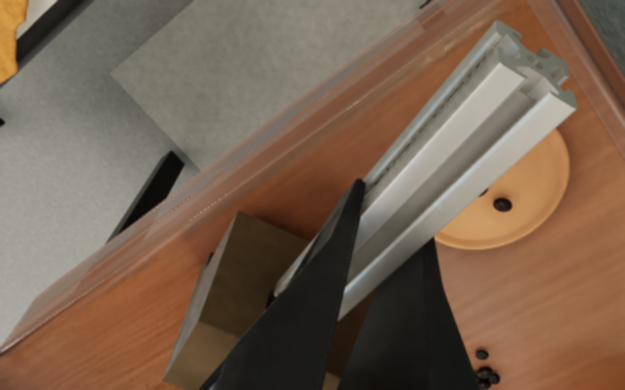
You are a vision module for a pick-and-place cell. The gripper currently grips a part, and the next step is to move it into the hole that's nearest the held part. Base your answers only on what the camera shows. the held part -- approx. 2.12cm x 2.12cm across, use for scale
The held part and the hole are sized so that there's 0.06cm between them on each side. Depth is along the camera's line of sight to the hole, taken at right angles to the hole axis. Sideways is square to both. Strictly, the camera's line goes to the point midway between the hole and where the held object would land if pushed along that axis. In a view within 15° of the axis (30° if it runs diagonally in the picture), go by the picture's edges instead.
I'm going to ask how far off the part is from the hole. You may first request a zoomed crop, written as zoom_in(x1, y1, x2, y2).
zoom_in(190, 120, 430, 360)
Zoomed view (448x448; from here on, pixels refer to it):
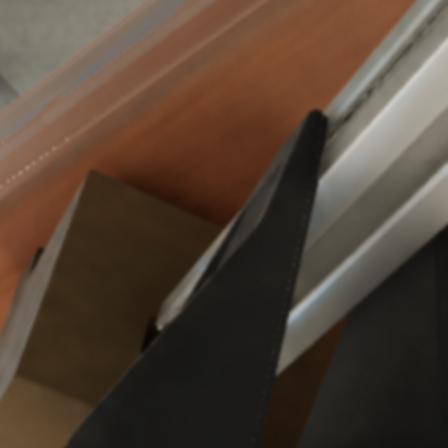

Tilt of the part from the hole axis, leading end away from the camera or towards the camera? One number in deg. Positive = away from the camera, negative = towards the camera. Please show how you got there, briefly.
If it were straight, the part would be seen about 42° from end-on
It's seen about 36° from end-on
Its tail end leans 42 - 36 = 6° towards the camera, so its leading end points away from the camera
So: 6

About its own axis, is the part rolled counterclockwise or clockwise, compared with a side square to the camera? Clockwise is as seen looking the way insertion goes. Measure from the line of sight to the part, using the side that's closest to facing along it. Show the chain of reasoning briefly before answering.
Across its leading end, its midline runs from [151, 338] to [238, 379]
Square to the camera, that would run from [160, 323] to [230, 394]
So it's rolled about 24° counterclockwise
So: Counterclockwise

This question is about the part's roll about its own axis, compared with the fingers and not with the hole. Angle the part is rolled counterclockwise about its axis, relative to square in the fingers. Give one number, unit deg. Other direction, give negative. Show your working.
Across its leading end, its midline runs from [151, 338] to [238, 379]
Square in the fingers, that would run from [150, 340] to [238, 377]
So it's rolled about 3° clockwise
So: -3

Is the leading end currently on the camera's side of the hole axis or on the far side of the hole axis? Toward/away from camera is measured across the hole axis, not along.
Camera's side

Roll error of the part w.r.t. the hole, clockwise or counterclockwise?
Clockwise

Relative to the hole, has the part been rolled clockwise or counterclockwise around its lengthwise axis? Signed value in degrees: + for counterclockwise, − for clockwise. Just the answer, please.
-2

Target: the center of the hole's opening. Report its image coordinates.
[186, 371]

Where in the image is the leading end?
[195, 359]

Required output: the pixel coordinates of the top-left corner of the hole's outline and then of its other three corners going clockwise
[150, 314], [236, 350], [224, 432], [130, 393]

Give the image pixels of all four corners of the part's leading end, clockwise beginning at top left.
[164, 298], [248, 339], [227, 422], [137, 380]

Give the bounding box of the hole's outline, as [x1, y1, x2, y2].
[130, 314, 236, 432]

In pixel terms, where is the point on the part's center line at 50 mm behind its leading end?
[309, 240]

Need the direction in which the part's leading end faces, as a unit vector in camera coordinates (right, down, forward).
[-0.43, 0.58, 0.69]

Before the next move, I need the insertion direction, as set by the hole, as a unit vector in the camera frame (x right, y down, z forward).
[-0.44, 0.67, 0.60]

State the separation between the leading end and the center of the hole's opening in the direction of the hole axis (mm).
8.3 mm

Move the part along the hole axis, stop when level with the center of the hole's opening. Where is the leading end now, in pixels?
[179, 379]
